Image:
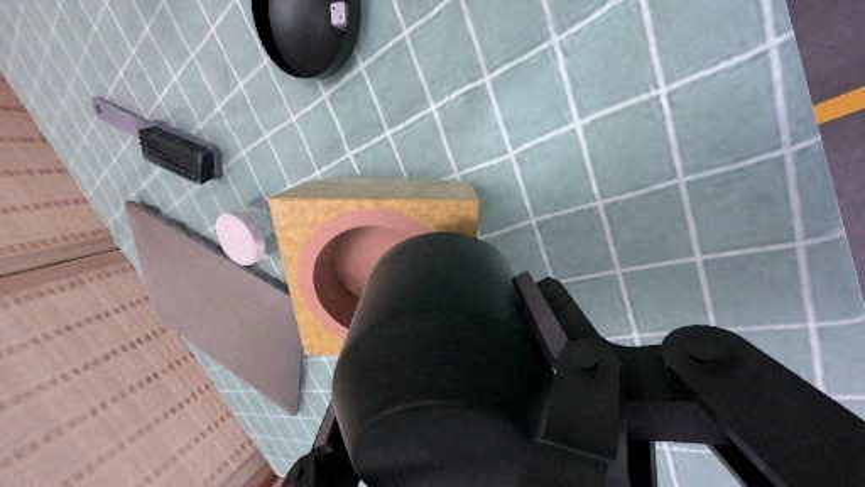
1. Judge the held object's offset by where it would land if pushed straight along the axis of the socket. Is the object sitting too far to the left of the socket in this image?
No

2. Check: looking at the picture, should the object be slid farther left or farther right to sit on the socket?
Farther left

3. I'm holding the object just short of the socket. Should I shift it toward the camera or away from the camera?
I should shift it away from the camera.

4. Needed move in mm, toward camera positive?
-15 mm

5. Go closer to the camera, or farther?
Farther.
